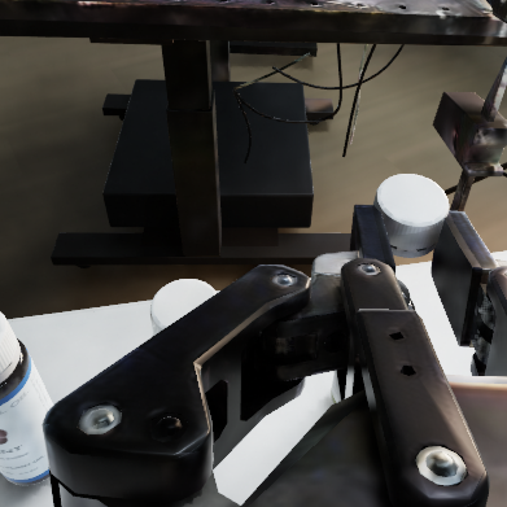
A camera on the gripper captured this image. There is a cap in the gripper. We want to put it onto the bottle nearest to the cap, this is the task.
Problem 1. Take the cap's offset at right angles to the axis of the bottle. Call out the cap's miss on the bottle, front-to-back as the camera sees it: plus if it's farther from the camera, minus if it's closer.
+2 mm

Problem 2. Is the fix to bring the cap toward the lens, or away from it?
Toward the lens, 2 mm.

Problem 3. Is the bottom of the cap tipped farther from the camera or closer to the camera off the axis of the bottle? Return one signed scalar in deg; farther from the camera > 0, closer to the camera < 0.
+4.1

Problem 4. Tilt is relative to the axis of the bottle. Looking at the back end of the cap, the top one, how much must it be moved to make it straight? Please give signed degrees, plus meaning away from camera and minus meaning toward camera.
+4.1°

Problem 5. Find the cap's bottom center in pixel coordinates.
x=404, y=229

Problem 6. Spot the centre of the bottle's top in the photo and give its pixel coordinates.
x=386, y=294

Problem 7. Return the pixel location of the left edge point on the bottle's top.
x=362, y=287

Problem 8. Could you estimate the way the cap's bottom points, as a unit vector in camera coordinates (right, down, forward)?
[-0.05, 0.68, 0.73]

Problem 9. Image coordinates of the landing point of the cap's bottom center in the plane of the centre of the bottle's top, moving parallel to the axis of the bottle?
x=388, y=288
